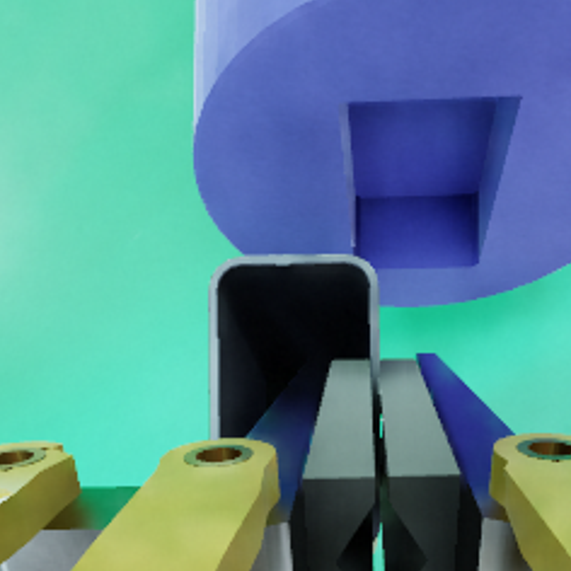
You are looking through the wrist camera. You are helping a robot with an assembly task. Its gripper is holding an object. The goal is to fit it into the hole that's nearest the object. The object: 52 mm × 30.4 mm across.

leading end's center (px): (307, 318)
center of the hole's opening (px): (421, 200)
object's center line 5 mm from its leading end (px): (307, 341)
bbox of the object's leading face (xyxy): [219, 252, 366, 363]
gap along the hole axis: 27.1 mm
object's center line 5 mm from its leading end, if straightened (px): (307, 341)
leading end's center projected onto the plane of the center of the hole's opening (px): (308, 199)

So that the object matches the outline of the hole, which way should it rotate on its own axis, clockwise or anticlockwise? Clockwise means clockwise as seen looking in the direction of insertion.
anticlockwise

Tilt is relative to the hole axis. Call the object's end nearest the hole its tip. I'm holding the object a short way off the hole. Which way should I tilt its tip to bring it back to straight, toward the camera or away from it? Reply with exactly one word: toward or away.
away

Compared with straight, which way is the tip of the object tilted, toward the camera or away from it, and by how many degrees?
Toward the camera, 2°

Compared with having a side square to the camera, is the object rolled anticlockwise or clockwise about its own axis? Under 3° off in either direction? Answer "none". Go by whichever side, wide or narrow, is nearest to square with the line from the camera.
anticlockwise
